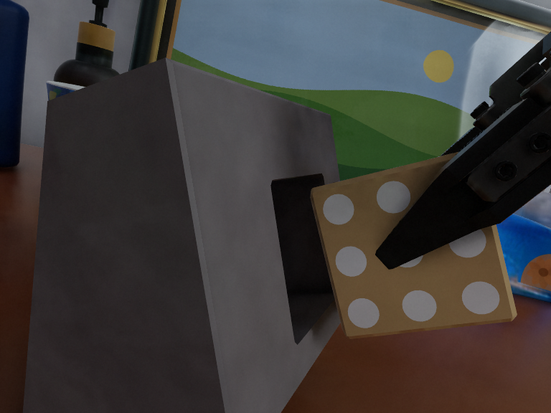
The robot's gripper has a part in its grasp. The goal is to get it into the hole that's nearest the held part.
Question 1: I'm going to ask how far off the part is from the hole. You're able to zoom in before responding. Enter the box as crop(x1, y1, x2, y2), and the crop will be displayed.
crop(160, 93, 480, 413)
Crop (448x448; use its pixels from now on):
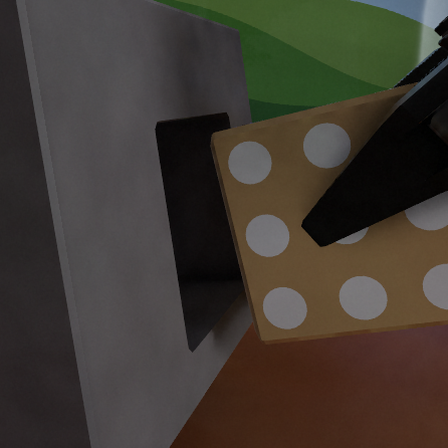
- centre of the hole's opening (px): [212, 214]
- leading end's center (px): [246, 219]
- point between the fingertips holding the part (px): [308, 218]
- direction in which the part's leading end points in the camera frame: [-0.92, 0.22, 0.31]
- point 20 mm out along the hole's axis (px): [285, 209]
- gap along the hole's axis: 5 mm
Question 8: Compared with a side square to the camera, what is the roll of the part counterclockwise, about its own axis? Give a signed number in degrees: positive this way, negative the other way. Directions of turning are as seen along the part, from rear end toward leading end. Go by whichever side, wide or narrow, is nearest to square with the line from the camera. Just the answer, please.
10
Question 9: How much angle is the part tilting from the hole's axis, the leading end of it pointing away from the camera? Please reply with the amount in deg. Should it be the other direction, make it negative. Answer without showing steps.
-7
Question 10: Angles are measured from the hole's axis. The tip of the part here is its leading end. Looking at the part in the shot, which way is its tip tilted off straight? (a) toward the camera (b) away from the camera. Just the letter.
a
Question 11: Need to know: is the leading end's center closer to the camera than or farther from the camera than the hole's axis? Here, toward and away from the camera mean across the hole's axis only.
farther
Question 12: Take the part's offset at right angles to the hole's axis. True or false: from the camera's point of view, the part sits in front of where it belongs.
False
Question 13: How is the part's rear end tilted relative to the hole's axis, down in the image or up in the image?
up
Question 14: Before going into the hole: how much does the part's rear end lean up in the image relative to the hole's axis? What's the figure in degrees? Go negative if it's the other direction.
7
